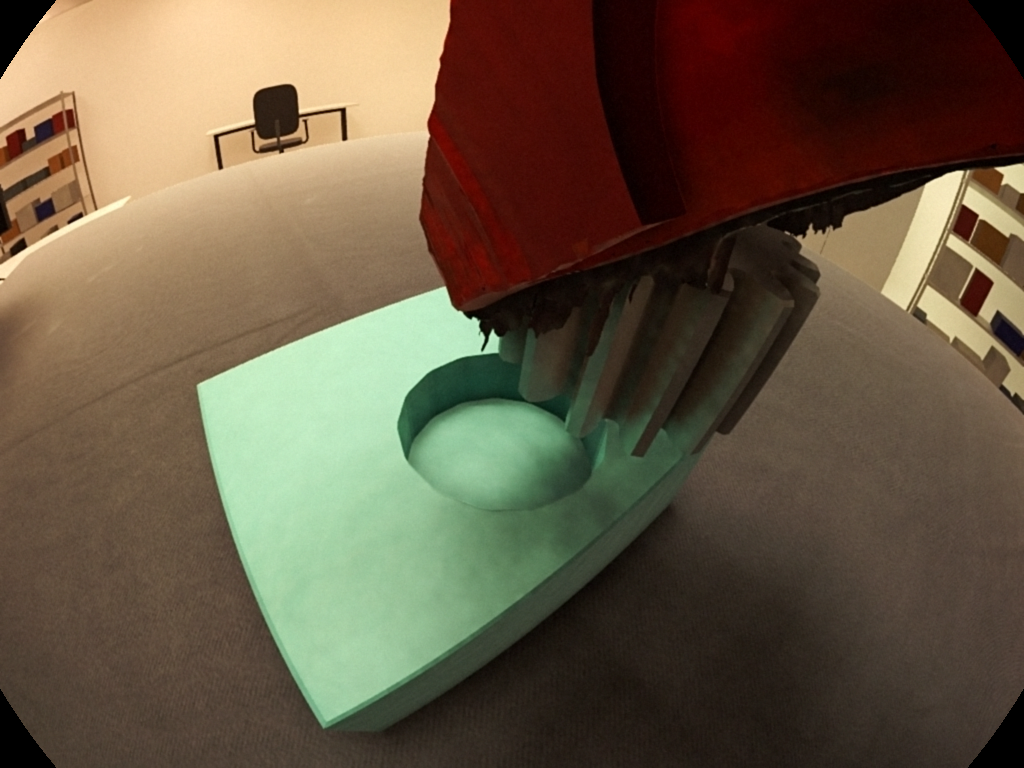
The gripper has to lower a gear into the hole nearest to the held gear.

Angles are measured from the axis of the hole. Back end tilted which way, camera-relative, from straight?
Toward the camera.
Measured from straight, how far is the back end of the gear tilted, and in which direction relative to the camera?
4°, toward the camera
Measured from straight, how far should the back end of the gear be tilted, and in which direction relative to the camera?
4°, away from the camera
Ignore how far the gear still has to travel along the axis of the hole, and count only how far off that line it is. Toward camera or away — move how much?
1 mm away from the camera.
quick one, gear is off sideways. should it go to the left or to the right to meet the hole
to the left
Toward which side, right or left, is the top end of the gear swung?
right
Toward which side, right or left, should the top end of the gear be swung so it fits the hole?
left
